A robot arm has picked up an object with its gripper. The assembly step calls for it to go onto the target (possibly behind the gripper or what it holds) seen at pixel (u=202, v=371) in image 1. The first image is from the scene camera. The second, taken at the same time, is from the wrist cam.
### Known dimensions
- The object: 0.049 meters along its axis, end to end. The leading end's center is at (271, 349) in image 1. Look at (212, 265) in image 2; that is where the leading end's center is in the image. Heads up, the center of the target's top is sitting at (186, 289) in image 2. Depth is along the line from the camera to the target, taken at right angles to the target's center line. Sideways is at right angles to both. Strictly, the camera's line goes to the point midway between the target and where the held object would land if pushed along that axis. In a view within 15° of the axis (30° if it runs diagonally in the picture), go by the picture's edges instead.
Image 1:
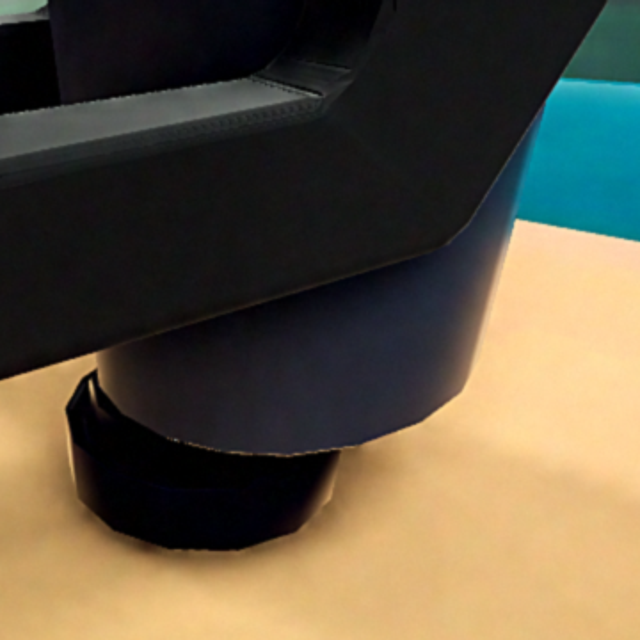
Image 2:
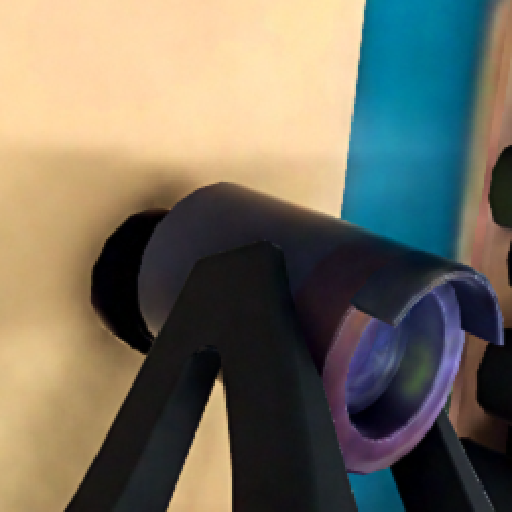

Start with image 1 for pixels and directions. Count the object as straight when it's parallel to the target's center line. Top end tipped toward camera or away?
toward
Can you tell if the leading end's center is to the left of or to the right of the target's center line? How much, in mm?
right, 5.7 mm
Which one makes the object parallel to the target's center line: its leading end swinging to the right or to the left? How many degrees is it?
left, 4°
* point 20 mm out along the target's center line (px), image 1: (215, 129)
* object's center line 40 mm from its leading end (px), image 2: (383, 355)
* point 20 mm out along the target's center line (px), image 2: (263, 323)
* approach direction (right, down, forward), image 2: [-0.71, -0.08, 0.70]
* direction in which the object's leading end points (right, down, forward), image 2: [-0.67, -0.15, 0.72]
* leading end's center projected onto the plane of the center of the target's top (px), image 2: (206, 263)
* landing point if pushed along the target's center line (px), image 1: (269, 365)
